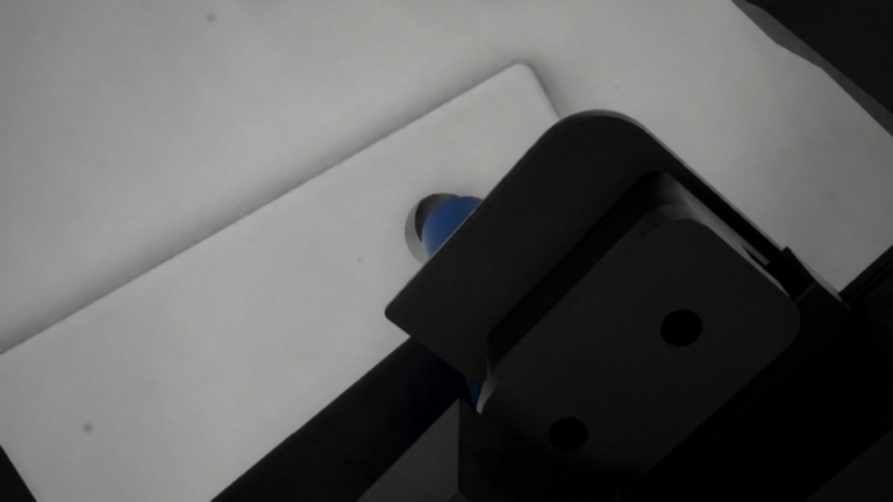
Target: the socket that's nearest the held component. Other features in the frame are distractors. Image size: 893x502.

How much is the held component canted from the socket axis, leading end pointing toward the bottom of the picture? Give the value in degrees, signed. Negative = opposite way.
-20

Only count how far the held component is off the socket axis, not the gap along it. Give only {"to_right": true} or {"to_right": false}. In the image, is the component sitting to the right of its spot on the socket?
{"to_right": true}

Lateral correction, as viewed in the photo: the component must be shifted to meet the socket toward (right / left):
Left
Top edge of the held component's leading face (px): (464, 194)

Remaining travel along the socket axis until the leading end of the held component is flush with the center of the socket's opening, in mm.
Unclear when looking along the axis: probably 5 to 25 mm. A side view would help.
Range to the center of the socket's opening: 19.5 cm
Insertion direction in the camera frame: [0.11, -0.20, 0.97]

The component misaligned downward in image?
No

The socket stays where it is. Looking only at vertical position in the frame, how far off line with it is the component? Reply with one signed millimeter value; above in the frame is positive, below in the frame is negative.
+2.7 mm

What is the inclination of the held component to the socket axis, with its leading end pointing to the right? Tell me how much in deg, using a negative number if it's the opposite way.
-17
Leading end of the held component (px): (461, 231)
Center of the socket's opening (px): (444, 232)
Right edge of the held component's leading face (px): (501, 225)
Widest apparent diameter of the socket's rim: 79 px
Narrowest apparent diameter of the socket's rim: 77 px
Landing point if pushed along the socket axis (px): (467, 220)
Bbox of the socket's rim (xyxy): [405, 193, 483, 270]
